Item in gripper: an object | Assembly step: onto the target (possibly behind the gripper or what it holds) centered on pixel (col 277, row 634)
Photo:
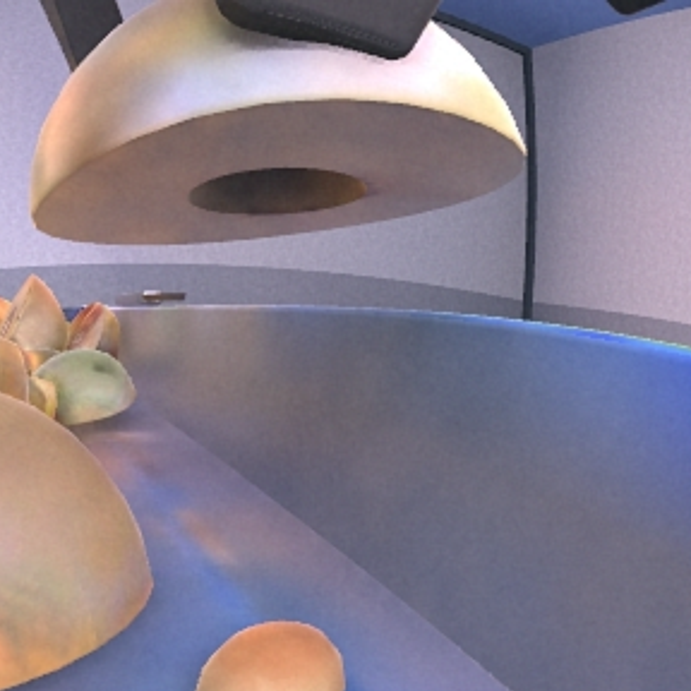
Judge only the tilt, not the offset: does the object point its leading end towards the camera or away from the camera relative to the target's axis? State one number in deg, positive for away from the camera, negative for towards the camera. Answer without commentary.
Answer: -4

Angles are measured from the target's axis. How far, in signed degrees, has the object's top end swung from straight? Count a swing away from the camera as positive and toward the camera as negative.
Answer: +4°

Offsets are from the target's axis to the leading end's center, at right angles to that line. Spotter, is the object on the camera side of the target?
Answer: No

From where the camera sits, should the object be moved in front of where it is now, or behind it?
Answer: in front

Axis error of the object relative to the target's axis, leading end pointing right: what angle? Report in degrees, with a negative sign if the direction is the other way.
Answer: 9

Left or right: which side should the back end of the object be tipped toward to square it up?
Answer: Right

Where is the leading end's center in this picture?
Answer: x=280, y=193

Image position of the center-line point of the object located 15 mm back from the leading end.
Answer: x=258, y=81

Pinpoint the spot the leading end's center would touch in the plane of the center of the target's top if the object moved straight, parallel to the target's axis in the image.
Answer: x=263, y=614

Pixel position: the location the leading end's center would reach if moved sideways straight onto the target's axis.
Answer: x=297, y=186
